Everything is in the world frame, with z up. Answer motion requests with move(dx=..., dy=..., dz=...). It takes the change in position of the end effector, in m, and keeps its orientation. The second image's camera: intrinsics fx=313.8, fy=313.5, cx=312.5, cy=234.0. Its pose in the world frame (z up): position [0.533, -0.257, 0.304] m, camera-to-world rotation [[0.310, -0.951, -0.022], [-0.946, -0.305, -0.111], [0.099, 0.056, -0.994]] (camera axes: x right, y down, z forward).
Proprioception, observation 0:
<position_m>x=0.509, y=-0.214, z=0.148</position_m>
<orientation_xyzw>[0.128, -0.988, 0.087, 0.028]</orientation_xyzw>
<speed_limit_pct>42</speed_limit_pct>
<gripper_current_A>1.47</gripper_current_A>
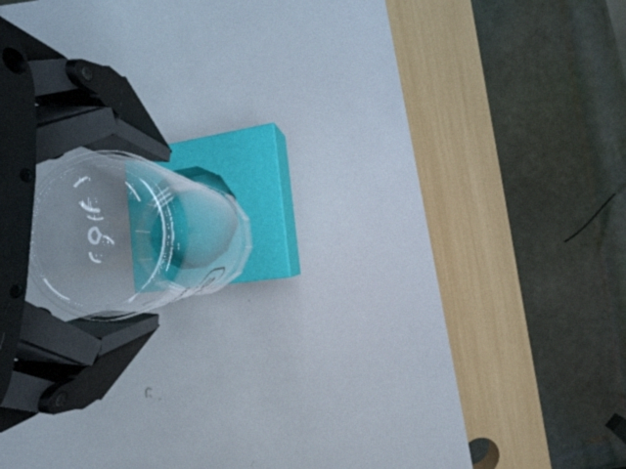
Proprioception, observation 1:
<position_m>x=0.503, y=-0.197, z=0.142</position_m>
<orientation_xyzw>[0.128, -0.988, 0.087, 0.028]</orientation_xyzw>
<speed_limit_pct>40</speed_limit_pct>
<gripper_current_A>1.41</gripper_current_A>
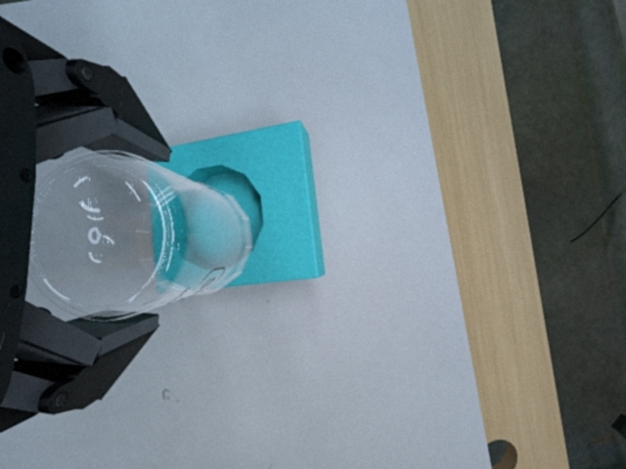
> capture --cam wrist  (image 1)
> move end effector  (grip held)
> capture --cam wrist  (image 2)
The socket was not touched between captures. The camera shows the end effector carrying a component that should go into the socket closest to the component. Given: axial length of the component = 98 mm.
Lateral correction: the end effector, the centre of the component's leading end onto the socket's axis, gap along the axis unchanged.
move(dx=0.018, dy=-0.001, dz=0.000)
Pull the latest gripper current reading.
1.41 A
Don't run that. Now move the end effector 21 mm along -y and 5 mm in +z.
move(dx=0.000, dy=-0.021, dz=0.005)
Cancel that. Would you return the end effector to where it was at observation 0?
move(dx=0.006, dy=-0.017, dz=0.006)
